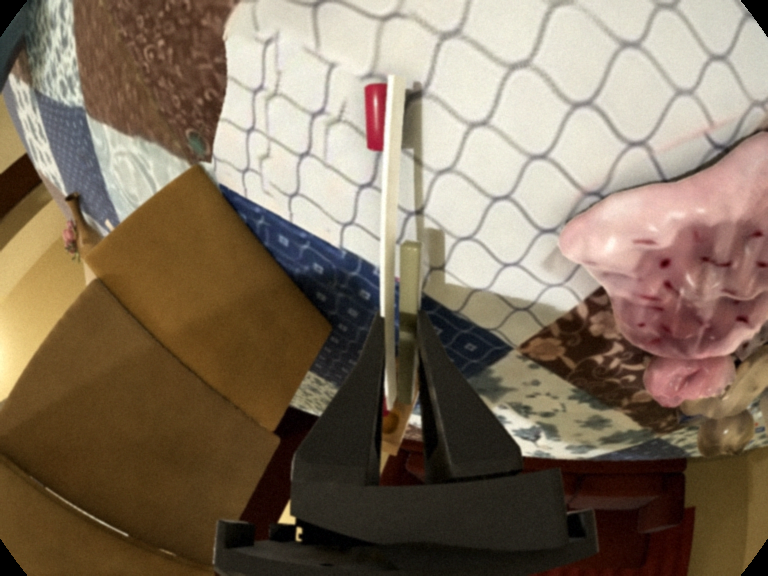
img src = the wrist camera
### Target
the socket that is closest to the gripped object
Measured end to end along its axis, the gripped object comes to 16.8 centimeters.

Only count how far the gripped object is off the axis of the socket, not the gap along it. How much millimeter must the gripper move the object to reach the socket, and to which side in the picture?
2.8 mm to the right
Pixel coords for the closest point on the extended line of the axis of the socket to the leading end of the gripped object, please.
[387, 408]
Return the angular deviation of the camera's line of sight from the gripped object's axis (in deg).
34 degrees
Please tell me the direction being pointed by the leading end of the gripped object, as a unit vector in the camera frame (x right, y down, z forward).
[0.01, 0.83, 0.56]
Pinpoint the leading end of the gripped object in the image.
[382, 408]
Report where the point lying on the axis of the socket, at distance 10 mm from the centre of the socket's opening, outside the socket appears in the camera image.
[386, 415]
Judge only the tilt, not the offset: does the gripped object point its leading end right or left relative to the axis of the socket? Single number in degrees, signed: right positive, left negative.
1
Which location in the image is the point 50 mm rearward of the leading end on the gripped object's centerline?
[381, 351]
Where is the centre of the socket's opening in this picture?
[386, 419]
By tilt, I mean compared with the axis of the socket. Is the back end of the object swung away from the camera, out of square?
Yes
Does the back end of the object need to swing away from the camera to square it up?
No
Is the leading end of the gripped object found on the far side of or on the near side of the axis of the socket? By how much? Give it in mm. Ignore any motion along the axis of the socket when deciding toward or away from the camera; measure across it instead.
near side, 0.4 mm
